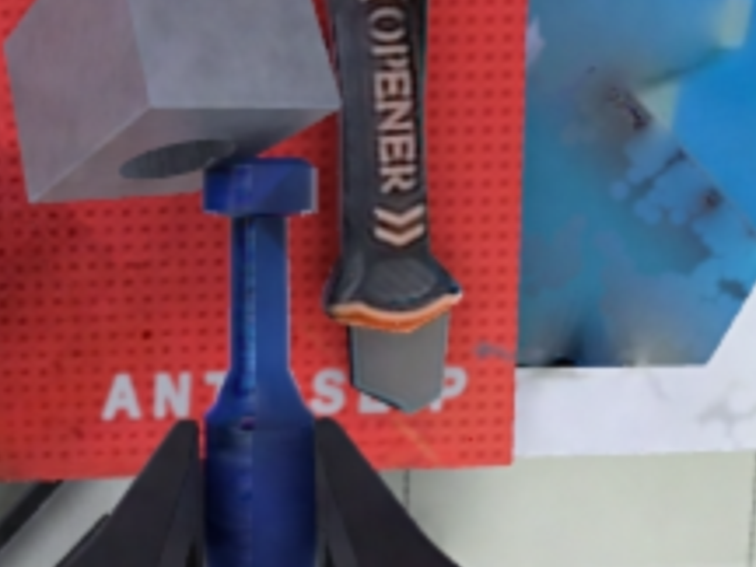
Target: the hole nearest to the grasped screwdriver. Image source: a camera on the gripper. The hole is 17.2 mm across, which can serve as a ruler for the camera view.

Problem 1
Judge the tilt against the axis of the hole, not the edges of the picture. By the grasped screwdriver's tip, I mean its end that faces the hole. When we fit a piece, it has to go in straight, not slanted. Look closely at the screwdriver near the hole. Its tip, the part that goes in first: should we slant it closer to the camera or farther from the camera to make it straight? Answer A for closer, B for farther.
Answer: B
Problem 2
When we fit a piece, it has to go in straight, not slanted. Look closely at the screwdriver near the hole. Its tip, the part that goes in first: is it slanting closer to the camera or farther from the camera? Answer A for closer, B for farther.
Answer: A
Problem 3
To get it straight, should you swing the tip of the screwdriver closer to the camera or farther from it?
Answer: farther
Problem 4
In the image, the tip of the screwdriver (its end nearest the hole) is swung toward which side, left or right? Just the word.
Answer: right
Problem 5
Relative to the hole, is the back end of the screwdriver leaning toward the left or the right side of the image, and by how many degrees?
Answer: Toward the left side, 13 degrees
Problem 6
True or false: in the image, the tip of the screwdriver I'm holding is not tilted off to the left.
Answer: True
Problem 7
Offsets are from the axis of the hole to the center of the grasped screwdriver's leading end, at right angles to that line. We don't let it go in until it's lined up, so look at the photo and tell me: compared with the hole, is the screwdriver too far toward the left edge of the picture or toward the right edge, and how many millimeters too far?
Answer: Toward the right edge, 11.5 mm
